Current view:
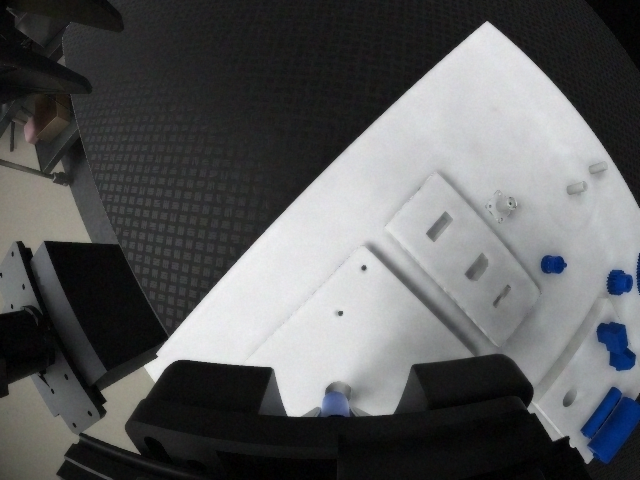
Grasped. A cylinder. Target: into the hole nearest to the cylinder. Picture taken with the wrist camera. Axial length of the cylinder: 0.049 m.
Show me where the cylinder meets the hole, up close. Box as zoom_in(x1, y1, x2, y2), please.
zoom_in(300, 360, 400, 460)
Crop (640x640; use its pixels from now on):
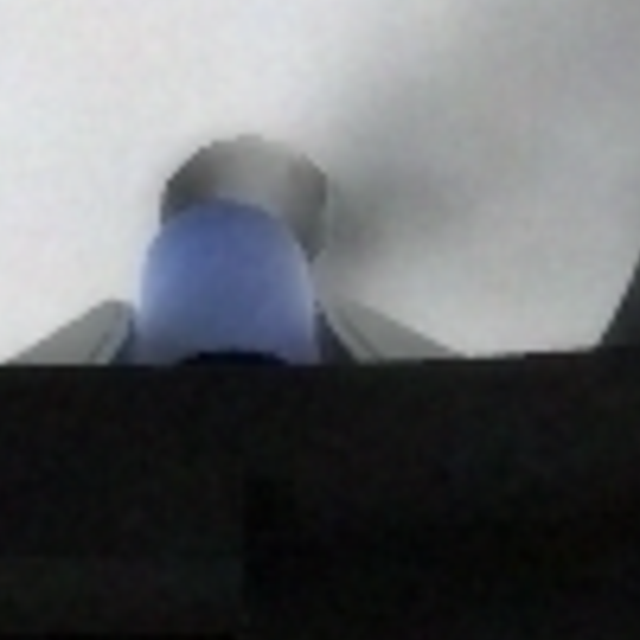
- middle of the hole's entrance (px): (247, 213)
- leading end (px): (223, 275)
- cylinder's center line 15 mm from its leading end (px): (225, 319)
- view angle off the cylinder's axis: 16 degrees
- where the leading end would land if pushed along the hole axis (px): (223, 254)
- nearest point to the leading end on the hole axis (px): (248, 234)
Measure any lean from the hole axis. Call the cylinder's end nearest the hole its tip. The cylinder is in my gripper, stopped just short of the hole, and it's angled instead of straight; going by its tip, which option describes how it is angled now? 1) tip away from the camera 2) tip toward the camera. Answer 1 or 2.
1
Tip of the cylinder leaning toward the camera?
No
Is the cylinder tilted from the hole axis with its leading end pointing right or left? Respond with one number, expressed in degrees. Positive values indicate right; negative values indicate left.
-1
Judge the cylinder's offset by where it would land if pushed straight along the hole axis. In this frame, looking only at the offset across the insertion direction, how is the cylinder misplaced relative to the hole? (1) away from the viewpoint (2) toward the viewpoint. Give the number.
1
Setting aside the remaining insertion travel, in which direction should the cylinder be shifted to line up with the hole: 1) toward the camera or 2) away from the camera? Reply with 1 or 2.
1
